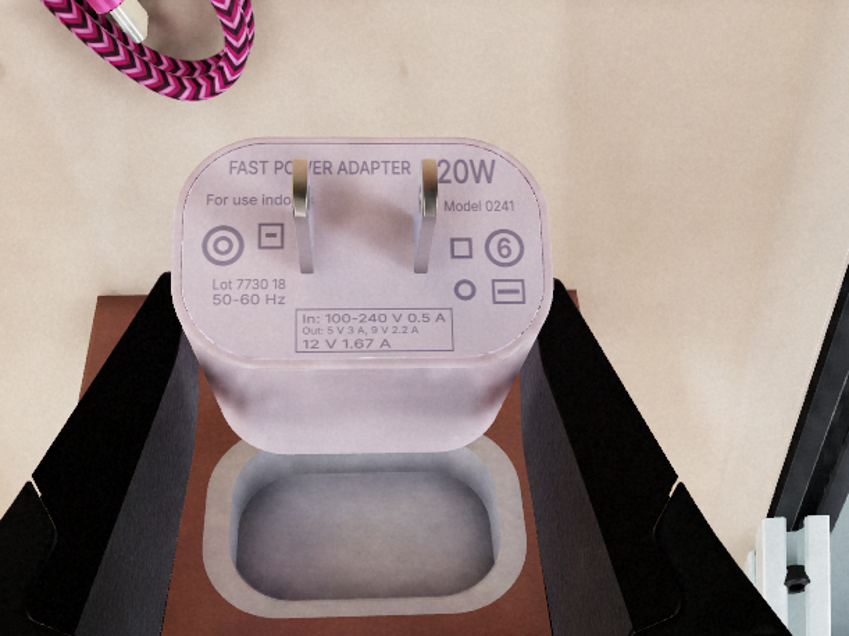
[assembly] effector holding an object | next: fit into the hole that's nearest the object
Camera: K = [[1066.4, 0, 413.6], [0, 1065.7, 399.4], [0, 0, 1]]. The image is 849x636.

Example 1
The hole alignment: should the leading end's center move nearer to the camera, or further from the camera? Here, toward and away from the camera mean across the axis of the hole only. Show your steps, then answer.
Leading end at [361, 362], hole at [365, 514]
Gap along the axis ≈ 39.8 mm
Pushed straight in, it lands at [363, 504]
Its miss has a component of 10.1 px further from the camera
Scale that way ≈ 4.72 px/mm
Offset = 10.1 / 4.72 = 2.1 mm
So: nearer
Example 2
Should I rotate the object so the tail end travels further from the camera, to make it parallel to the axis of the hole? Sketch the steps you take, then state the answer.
Leading end at [361, 362]
50 mm back along its center line: [364, 221]
If it were straight, that would be at [357, 81]
The difference has a component of 111.6 px nearer to the camera
At about 5.83 px/mm, that's 111.6 / 5.83 = 19.1 mm
Its tail end leans asin(19.1 / 50) = 22° that way, so its leading end points further from the camera
So: yes
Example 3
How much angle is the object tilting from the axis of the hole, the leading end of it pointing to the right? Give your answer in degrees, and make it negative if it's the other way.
-1
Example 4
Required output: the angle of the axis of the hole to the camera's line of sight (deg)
32 deg
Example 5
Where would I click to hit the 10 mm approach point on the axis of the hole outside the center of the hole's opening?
[364, 483]
